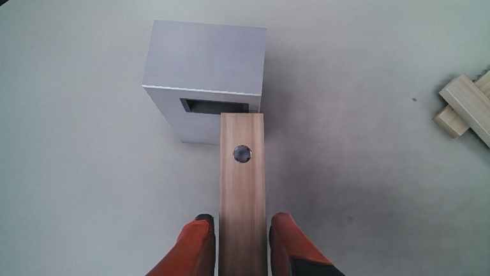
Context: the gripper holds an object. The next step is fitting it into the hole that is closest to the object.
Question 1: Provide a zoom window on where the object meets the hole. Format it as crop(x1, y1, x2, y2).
crop(170, 30, 380, 240)
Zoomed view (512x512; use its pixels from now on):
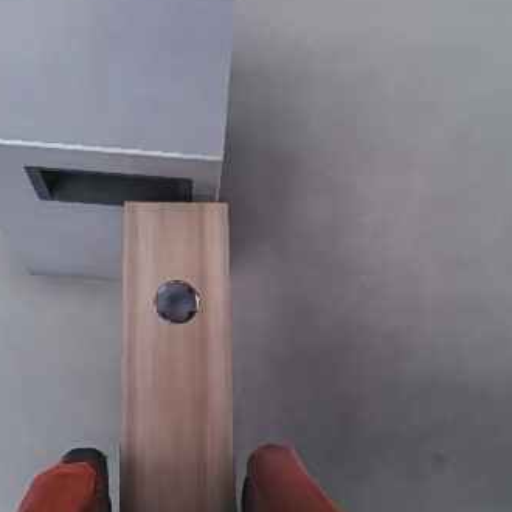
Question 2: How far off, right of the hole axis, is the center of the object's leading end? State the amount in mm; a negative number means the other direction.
12
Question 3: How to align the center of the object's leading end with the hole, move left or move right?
left
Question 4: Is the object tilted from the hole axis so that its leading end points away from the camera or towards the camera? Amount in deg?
1 degree away
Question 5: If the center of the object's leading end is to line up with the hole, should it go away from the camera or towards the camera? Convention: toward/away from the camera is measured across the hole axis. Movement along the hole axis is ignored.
away
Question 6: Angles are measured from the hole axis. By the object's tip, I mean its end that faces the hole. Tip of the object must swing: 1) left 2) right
2
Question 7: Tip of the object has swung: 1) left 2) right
1
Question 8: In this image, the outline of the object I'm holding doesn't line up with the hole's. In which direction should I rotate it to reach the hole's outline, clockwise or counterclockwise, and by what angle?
Counterclockwise, 3°.
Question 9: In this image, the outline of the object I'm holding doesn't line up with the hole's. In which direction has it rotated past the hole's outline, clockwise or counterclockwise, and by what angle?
Clockwise, 3°.
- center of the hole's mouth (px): (111, 189)
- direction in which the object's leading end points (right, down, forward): [-0.01, -0.95, 0.30]
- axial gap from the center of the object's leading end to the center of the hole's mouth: 3 mm
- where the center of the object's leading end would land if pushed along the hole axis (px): (176, 194)
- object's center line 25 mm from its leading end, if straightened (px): (162, 348)
